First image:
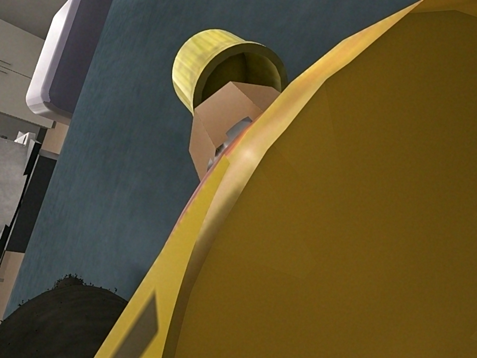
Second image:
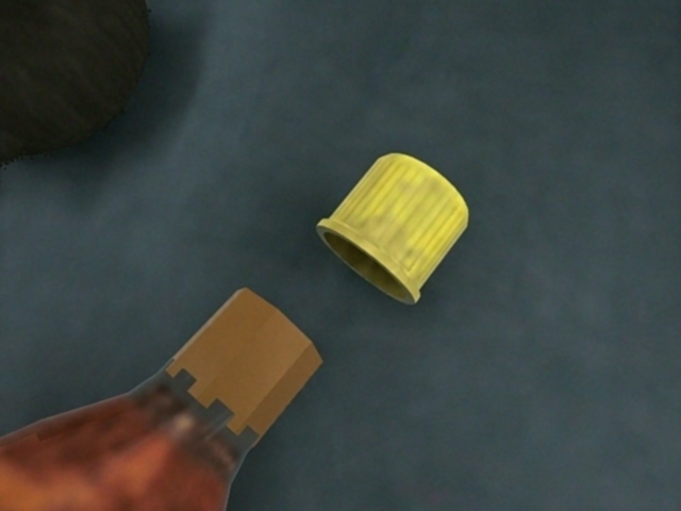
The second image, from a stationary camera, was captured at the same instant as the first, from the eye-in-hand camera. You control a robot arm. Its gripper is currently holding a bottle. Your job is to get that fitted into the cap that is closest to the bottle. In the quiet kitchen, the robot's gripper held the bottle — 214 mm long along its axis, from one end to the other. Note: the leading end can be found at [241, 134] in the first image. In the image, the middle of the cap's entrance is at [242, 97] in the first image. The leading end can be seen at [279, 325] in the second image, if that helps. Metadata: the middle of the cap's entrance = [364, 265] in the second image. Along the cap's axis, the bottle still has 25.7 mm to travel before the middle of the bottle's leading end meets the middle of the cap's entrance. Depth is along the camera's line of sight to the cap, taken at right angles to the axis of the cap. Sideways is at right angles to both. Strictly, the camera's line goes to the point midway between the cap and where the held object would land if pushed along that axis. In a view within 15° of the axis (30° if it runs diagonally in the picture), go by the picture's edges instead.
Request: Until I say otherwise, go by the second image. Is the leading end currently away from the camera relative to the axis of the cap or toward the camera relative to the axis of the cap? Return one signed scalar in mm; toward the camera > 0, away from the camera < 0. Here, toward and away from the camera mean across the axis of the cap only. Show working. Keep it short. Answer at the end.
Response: The second image: leading end at [279, 325], cap at [364, 265]
The first image: leading end at [241, 134], cap at [242, 97]
Let g be the gap along the axis, d the offset away from the second image's camera, and s the offset to the right in the second image
s ≈ -7.3 mm
In the second image it looks 23.3 mm out along the axis: 0.98 g + 0.18 d + 0.01 s = 23.3
In the first image it looks 5.2 mm out along the axis: 0.56 g + 0.83 d + 0.02 s = 5.2
Solving: g = 25.9 mm, d = -11.0 mm
=> 11.0
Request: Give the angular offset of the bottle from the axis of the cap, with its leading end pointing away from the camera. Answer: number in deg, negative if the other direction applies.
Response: 12
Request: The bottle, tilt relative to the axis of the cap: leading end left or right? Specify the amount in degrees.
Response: 2° right
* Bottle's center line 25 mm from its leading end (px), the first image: [277, 182]
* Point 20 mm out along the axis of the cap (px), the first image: [274, 123]
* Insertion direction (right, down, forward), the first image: [-0.43, -0.52, 0.74]
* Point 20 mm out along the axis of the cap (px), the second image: [317, 325]
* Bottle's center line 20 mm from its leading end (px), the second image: [218, 393]
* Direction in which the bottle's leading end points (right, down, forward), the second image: [0.62, -0.70, 0.36]
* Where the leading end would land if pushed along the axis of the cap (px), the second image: [346, 241]
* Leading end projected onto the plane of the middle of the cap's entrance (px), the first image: [203, 97]
